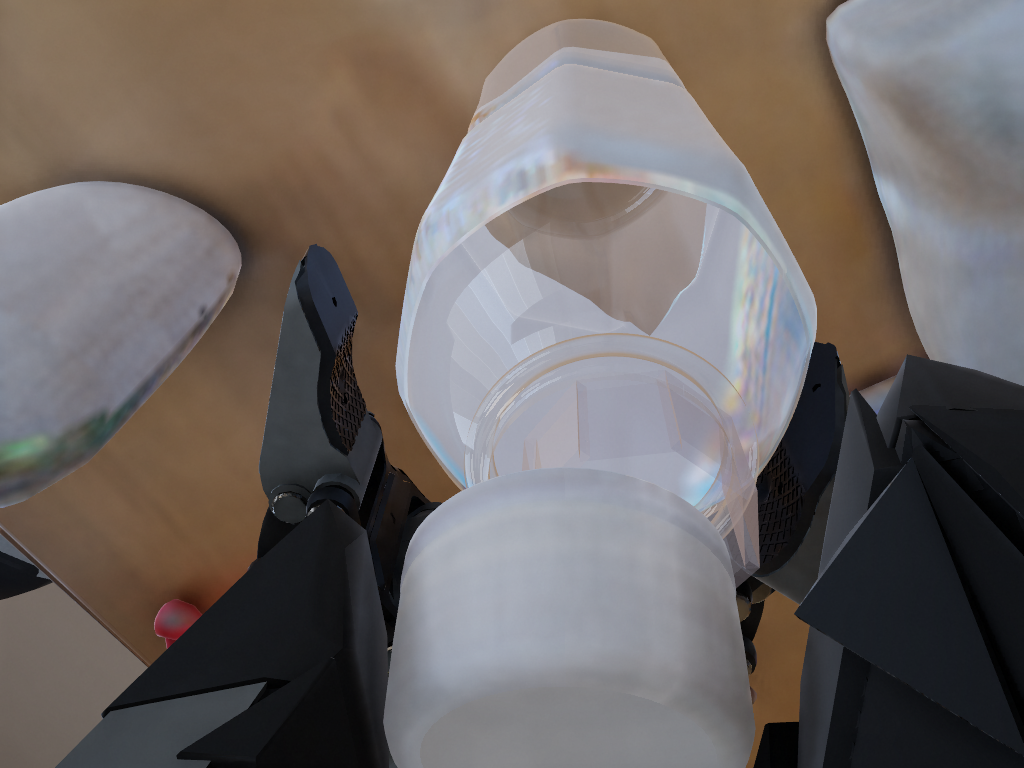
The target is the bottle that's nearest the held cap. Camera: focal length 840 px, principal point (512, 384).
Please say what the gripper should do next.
Tilt the held cap's back end 12° toward the camera, pivoting on its leading end. Shift the held cap 0.73 cm right. Then slide it straight on.

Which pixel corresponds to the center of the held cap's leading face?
(565, 577)

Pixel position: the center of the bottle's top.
(640, 541)

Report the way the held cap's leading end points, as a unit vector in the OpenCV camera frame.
[0.04, -0.65, 0.76]

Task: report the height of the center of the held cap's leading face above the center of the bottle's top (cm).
0.57 cm

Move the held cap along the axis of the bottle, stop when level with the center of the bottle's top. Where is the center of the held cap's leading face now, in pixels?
(565, 538)

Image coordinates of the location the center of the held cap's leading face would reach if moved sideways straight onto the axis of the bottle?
(646, 580)

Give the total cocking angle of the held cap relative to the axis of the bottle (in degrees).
12°
